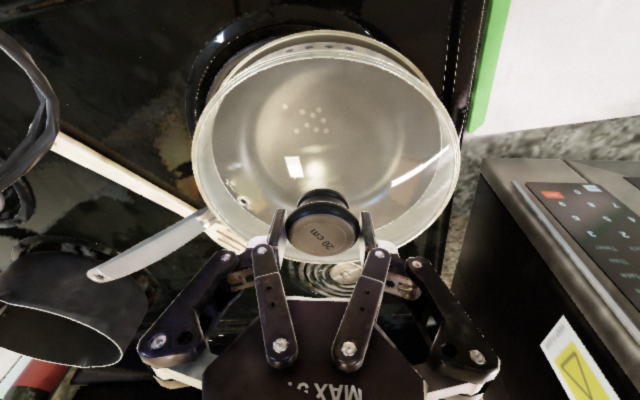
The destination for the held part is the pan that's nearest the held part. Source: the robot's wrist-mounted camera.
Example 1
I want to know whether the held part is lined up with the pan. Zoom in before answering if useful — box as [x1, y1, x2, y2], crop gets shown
[80, 0, 470, 390]
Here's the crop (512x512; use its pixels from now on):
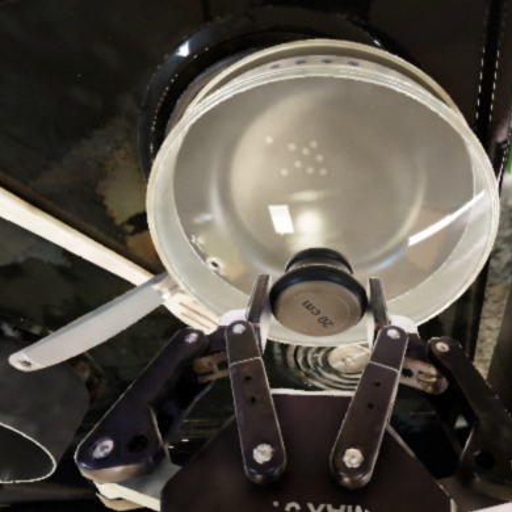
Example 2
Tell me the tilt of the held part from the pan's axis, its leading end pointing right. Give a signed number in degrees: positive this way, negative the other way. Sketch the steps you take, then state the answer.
Leading end at (321, 219)
50 mm back along its center line: (319, 271)
If it were straight, that would be at (319, 267)
The difference has a component of 0.5 px left
At about 1.76 px/mm, that's 0.5 / 1.76 = 0.3 mm
Its back end leans asin(0.3 / 50) = 0° that way
Final answer: 0
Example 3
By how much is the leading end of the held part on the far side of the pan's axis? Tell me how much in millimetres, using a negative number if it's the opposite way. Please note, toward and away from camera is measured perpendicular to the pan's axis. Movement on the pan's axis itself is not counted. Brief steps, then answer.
Leading end at (321, 219), pan at (321, 217)
Gap along the axis ≈ 8.6 mm
Pushed straight in, it lands at (321, 213)
Its miss has a component of 4.3 px to the near side
Scale that way ≈ 1.23 px/mm
Offset = 4.3 / 1.23 = 3.5 mm
Final answer: -3.5
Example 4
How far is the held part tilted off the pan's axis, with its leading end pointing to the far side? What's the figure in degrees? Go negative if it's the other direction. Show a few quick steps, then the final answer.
If it were straight, the held part would be seen about 33° from end-on
It's seen about 36° from end-on
Its back end leans 36 - 33 = 3° to the far side, so its leading end points to the near side
Final answer: -3
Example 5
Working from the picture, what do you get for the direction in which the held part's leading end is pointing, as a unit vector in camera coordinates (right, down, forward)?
[0.04, -0.68, 0.73]
